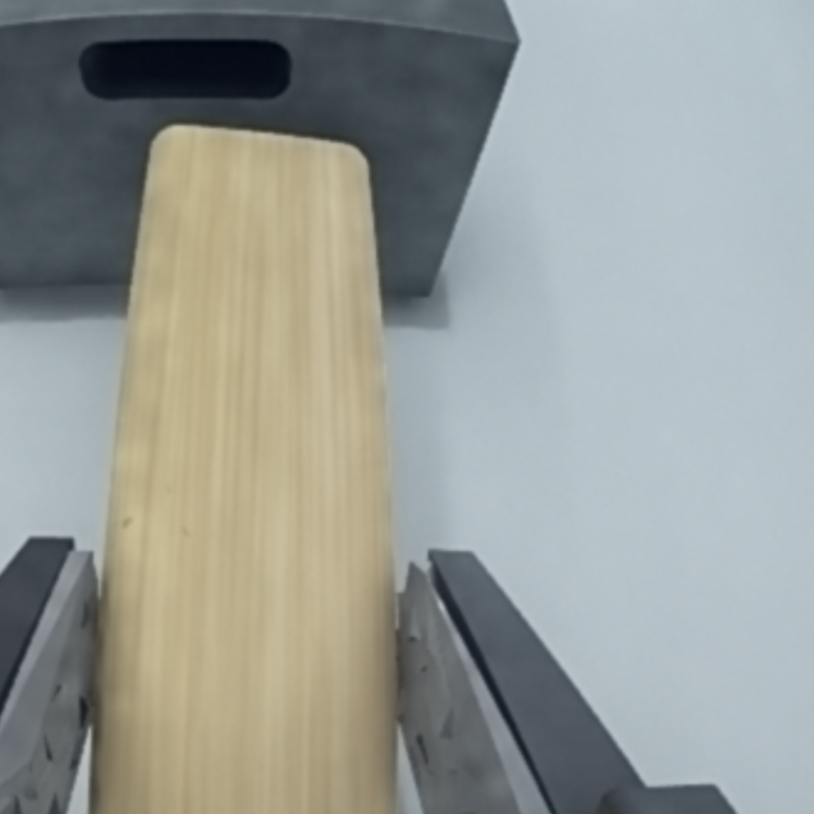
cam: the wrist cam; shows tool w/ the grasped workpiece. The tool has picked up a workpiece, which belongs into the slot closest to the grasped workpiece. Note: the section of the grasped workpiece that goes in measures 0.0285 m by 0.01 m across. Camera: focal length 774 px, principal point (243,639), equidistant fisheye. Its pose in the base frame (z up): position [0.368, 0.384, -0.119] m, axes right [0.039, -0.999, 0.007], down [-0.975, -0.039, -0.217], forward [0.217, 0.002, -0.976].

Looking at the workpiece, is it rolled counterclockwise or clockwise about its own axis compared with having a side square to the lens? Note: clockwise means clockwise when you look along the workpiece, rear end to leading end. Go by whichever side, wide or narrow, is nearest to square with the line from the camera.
Clockwise

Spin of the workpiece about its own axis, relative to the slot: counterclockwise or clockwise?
Clockwise

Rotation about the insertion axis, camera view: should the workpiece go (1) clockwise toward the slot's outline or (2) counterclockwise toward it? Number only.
2

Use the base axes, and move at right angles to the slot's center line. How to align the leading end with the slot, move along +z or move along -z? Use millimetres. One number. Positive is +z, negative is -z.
4.9

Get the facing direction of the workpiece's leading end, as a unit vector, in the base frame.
[1.00, 0.01, -0.01]

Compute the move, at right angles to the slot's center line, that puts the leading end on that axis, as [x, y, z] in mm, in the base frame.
[-0.1, 10.7, 4.9]

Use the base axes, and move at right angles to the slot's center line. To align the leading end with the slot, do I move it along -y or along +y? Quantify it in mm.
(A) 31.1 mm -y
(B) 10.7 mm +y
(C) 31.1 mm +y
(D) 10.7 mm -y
B

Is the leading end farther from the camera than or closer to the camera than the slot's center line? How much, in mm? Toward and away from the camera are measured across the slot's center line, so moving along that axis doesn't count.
Farther, 4.1 mm

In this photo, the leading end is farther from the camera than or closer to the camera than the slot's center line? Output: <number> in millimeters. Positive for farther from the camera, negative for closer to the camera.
4.1

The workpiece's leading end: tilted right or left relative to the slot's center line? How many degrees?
0 deg

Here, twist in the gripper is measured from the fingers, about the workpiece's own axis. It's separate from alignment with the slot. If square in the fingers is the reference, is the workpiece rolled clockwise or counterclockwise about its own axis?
Clockwise
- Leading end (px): (259,154)
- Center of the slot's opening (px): (184,69)
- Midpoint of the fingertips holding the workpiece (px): (248,622)
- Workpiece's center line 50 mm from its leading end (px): (251,484)
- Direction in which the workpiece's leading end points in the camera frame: [0.03, -0.97, 0.23]
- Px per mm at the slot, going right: 7.2
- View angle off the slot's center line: 36 deg
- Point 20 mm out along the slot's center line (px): (172,156)
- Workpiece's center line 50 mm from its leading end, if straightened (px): (248,486)
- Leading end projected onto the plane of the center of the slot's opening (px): (261,95)
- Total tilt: 1 deg
